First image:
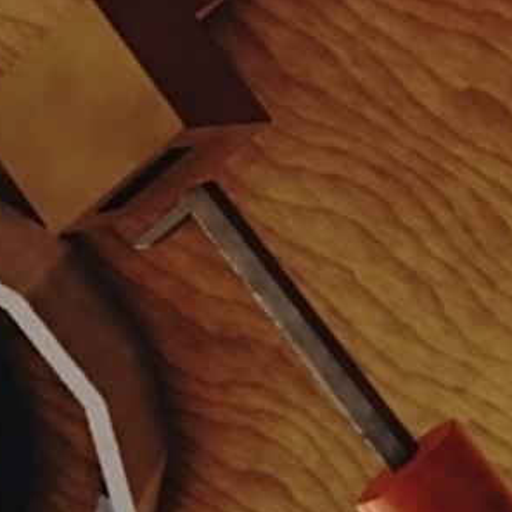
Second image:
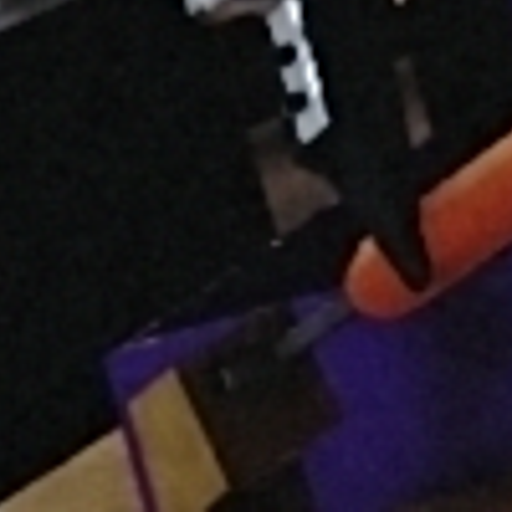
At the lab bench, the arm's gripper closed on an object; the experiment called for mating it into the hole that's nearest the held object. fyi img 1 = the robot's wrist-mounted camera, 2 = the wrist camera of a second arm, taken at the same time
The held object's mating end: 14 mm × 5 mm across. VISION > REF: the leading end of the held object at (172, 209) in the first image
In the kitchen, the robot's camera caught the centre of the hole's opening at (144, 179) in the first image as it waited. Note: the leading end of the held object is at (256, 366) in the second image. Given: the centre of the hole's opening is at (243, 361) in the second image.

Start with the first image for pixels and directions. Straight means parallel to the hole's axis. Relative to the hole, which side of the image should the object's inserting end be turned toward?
Right
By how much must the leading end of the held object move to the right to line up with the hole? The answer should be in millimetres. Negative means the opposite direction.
-0.7
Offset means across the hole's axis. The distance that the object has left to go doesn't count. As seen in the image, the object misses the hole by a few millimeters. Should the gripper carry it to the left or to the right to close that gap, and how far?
To the left, 0.7 mm
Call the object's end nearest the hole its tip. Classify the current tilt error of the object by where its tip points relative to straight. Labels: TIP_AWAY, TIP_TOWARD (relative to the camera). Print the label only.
TIP_TOWARD
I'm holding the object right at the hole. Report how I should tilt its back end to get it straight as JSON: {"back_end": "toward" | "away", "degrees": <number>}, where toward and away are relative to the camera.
{"back_end": "toward", "degrees": 2}
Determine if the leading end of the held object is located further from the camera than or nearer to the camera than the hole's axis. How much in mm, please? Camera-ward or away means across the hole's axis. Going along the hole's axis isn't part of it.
further, 2.8 mm
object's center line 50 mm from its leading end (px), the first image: (379, 480)
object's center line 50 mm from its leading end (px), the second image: (367, 286)
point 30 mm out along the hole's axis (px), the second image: (304, 310)
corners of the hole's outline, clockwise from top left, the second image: (201, 368), (271, 328), (284, 354), (213, 395)
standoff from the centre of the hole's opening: 5.4 mm
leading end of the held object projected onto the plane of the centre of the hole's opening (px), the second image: (245, 375)
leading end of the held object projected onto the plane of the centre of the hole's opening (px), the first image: (151, 180)
